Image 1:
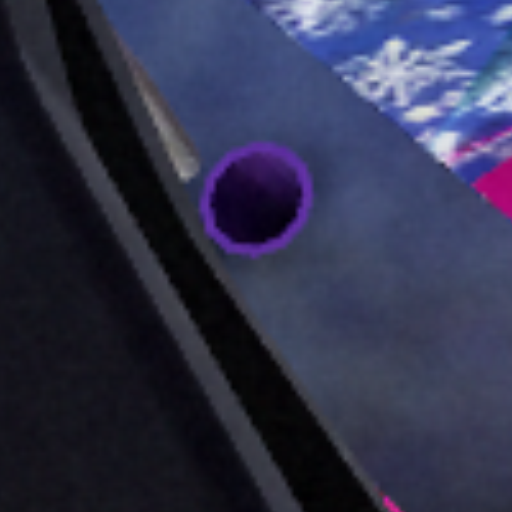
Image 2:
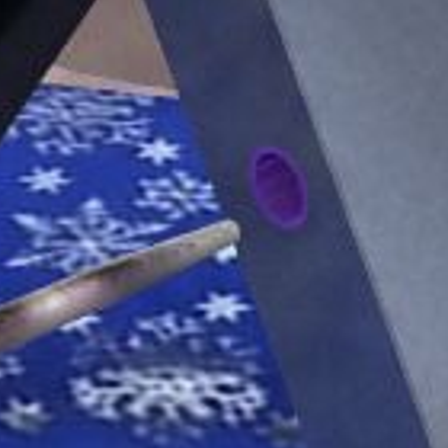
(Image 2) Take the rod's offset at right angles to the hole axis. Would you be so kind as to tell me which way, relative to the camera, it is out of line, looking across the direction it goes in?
Toward the camera
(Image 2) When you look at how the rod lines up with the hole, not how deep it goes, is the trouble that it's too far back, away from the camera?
No
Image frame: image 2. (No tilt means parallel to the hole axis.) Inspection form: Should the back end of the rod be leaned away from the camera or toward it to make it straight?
The back end should be leaned 3.8° toward the camera.
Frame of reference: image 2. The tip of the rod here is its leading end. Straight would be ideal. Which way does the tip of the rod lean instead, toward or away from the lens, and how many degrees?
Toward the lens, 3.8°
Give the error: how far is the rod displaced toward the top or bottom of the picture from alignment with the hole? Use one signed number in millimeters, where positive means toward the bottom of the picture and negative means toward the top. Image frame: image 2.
+2.3 mm
